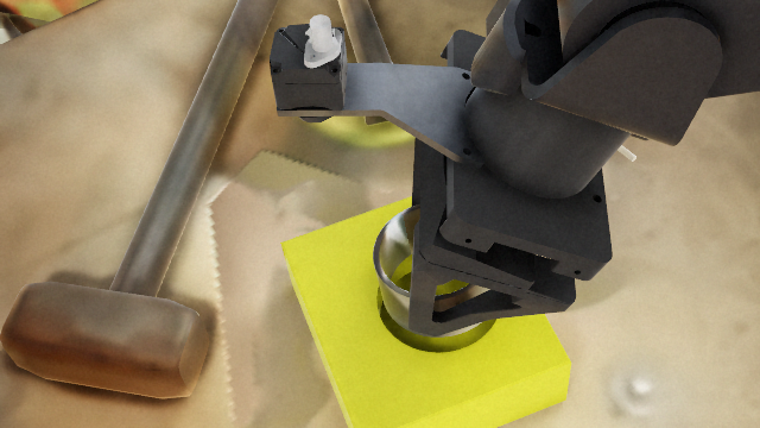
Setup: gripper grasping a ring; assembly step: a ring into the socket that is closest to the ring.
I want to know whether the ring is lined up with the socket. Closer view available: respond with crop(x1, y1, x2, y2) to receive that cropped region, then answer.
crop(310, 170, 560, 420)
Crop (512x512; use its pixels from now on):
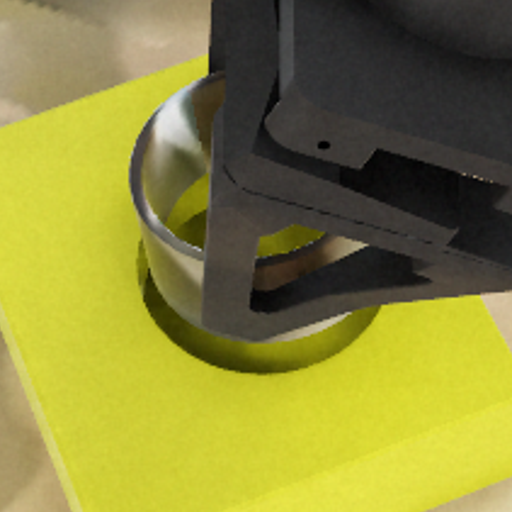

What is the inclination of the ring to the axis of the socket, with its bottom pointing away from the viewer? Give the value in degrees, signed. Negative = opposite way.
-4.1

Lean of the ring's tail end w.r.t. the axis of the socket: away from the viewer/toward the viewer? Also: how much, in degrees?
away, 4.1°

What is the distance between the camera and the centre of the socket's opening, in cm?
49.9 cm

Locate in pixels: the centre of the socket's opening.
[263, 260]

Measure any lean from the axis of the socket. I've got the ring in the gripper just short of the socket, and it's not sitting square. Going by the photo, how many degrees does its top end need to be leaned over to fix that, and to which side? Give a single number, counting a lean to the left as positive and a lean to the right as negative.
-4.1°

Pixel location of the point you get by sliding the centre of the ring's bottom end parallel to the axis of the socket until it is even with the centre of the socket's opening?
[269, 249]

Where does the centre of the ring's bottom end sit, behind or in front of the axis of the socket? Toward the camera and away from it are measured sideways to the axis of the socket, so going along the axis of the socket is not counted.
behind

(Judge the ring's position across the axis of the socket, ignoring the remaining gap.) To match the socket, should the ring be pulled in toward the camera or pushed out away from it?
Pulled in

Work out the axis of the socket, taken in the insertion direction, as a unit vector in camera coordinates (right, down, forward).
[0.08, 0.58, 0.81]

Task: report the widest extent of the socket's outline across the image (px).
255 px

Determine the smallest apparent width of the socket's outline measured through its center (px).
219 px

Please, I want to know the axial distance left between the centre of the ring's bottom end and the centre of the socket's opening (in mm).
4.1 mm

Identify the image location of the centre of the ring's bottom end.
[268, 240]

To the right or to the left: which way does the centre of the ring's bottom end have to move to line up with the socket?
left
